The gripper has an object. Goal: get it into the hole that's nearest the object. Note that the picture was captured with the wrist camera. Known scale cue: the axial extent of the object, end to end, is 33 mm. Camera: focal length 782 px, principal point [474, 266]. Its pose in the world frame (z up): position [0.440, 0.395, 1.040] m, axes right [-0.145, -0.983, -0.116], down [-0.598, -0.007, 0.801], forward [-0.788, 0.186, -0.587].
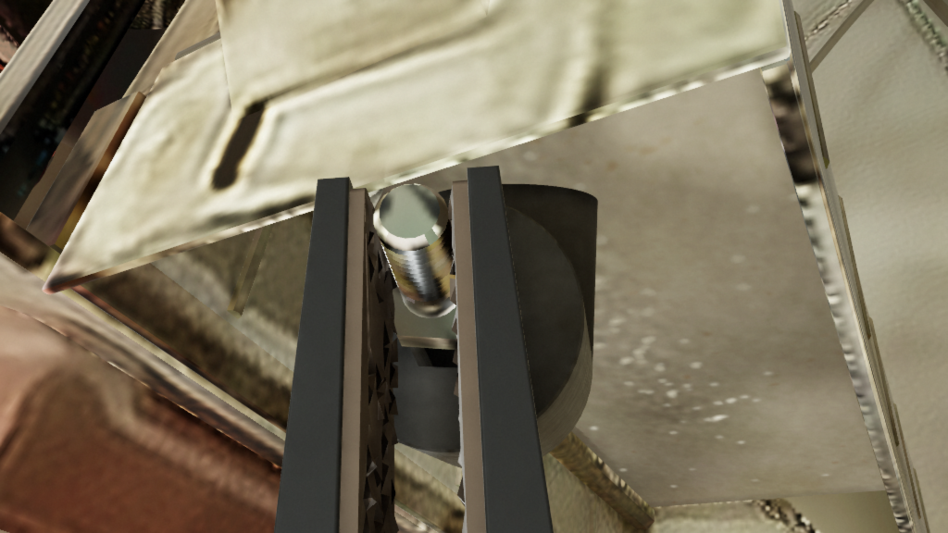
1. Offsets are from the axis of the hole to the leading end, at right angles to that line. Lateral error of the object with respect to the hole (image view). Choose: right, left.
Left
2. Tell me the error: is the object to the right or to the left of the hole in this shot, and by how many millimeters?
To the left, 1.0 millimeters
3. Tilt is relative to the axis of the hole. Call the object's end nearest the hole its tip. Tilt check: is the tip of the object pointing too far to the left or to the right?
left
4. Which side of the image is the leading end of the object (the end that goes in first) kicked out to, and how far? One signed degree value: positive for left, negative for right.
7°
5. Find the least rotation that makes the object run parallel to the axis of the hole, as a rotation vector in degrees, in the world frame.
[-2, -5, 6]
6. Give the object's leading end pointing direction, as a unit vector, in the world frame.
[-0.97, 0.11, -0.23]
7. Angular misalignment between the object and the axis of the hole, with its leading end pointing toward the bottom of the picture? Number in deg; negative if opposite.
+4
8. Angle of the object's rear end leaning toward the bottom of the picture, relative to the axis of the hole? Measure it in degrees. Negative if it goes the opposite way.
-4
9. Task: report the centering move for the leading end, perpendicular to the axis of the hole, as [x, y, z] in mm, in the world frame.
[-0.1, -1.0, 0.2]
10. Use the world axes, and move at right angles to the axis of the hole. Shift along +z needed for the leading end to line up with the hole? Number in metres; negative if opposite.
+0.0002
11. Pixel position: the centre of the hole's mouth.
[451, 317]
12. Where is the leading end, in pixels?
[435, 303]
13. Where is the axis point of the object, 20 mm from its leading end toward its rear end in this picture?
[421, 254]
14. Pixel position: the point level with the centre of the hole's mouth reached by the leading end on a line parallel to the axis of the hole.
[445, 316]
